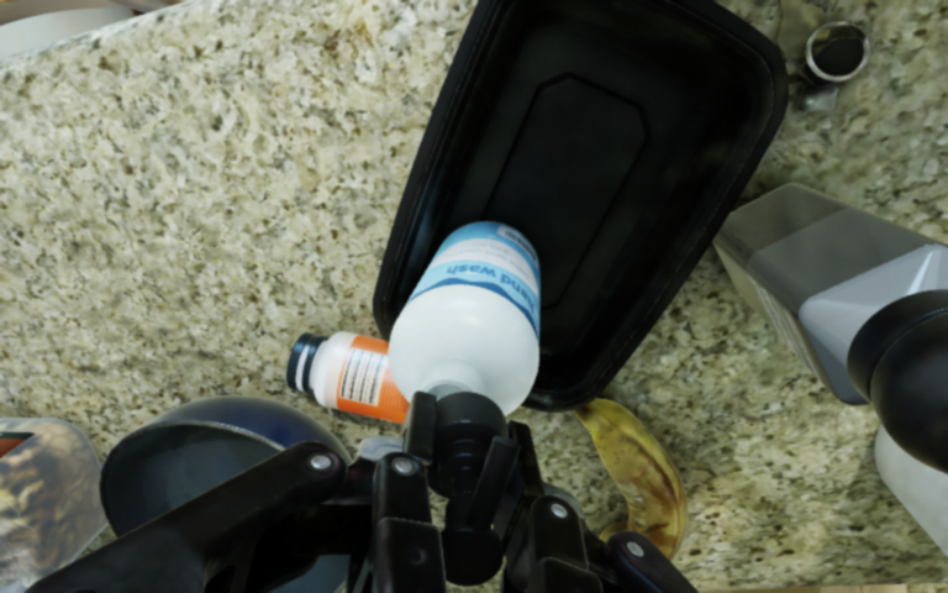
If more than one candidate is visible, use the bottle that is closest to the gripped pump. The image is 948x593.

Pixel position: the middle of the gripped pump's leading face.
[465, 428]
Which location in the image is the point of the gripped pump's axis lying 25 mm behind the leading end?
[466, 476]
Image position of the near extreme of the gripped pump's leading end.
[473, 391]
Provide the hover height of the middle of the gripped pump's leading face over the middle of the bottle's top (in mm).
20.4
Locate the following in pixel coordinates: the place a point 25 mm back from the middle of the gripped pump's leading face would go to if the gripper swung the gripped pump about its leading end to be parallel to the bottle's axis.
[453, 484]
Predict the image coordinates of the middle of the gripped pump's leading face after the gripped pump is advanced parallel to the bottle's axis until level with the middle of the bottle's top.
[472, 393]
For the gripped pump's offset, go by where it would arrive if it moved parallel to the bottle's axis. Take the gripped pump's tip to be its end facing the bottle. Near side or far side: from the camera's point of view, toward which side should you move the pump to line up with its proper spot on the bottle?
Far side
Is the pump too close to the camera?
Yes.
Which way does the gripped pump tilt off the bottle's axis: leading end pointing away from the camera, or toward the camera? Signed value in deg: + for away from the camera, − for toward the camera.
+9
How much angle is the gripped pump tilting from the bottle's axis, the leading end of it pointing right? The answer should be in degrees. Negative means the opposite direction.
-7
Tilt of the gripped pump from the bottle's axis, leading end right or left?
left
